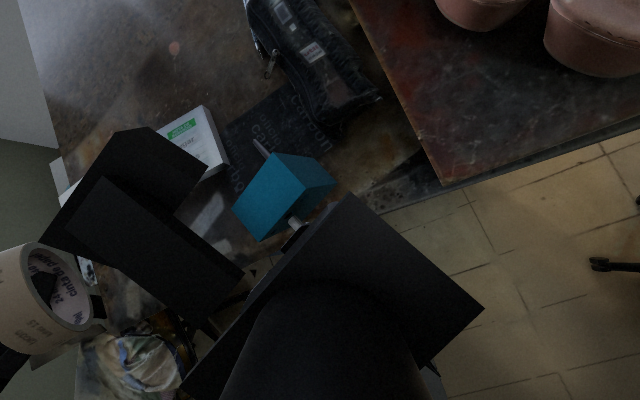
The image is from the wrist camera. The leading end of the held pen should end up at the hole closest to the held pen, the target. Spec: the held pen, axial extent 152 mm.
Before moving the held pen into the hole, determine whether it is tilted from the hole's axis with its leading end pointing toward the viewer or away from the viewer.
away
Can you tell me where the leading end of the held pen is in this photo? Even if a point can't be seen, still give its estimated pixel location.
(292, 219)
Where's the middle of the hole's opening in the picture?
(288, 215)
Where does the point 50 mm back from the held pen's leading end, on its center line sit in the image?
(330, 260)
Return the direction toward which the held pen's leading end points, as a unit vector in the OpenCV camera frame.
[-0.68, -0.64, 0.37]
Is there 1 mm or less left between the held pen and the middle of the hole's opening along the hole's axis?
no
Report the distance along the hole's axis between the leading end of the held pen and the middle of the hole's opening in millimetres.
4.9 mm
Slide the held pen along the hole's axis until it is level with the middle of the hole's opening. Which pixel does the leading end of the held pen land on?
(288, 215)
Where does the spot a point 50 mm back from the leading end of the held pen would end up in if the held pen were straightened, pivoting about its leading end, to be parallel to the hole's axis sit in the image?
(329, 261)
